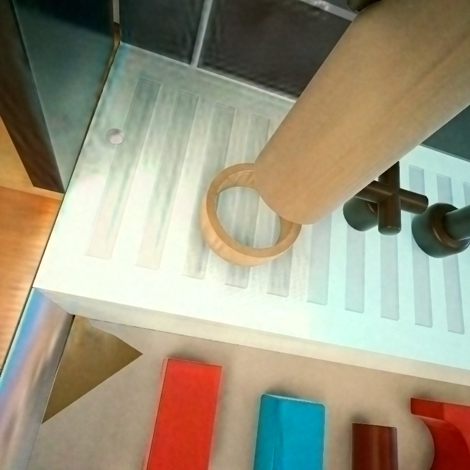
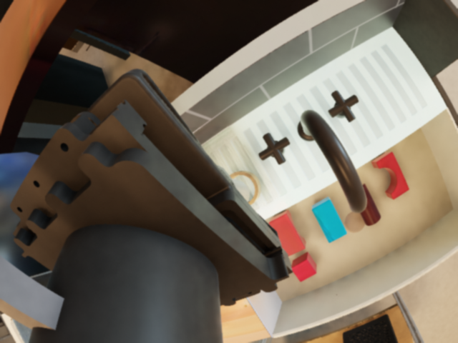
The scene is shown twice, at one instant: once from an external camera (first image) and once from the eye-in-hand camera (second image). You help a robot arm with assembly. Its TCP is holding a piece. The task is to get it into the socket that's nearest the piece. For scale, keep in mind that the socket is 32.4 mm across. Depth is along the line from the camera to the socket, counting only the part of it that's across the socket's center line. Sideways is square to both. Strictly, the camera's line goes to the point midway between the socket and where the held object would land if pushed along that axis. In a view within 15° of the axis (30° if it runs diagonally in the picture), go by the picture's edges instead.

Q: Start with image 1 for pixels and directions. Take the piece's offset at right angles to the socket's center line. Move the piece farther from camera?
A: Yes
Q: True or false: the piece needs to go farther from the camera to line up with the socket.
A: True
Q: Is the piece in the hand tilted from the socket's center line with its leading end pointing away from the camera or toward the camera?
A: Toward
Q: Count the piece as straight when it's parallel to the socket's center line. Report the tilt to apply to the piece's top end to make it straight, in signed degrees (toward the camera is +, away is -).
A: +9°
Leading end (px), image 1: (294, 184)
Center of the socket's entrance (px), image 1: (256, 208)
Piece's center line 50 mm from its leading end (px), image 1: (422, 49)
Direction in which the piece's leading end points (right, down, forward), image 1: [-0.37, 0.42, 0.83]
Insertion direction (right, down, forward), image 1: [-0.28, 0.31, 0.91]
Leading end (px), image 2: (235, 194)
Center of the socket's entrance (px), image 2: (240, 189)
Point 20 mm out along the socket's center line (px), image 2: (234, 192)
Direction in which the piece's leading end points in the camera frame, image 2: [0.35, 0.11, 0.93]
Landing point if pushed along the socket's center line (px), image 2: (243, 190)
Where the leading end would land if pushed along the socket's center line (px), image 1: (262, 216)
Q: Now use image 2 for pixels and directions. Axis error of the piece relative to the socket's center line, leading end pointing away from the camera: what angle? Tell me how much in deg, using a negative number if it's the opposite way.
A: 4
